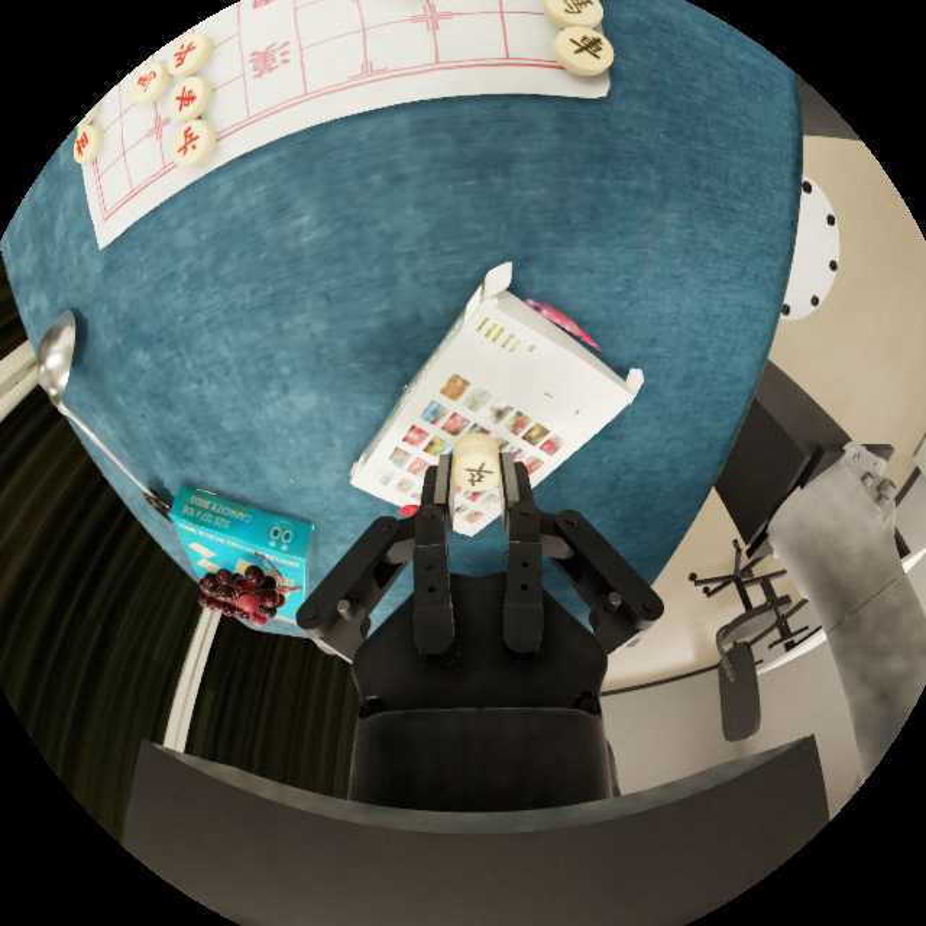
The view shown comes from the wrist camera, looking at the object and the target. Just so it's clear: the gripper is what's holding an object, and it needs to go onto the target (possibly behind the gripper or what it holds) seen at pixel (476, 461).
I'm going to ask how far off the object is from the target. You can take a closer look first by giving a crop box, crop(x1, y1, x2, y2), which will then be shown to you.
crop(410, 390, 560, 540)
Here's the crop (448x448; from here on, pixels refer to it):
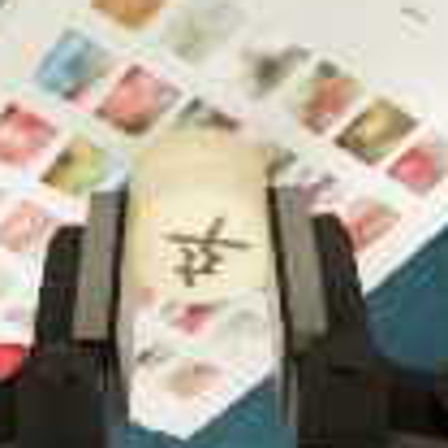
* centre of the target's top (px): (198, 211)
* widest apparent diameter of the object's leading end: 140 px
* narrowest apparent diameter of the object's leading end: 113 px
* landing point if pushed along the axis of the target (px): (198, 209)
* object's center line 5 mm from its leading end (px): (198, 233)
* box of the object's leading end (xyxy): [128, 157, 268, 271]
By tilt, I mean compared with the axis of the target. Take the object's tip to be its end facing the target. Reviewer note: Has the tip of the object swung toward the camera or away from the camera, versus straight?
The tip has swung 5° away from the camera.
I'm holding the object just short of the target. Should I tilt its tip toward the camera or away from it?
Toward the camera.
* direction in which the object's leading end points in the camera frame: [0.02, -0.60, 0.80]
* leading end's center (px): (198, 216)
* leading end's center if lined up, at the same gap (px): (198, 219)
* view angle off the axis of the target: 42°
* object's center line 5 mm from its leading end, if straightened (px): (199, 235)
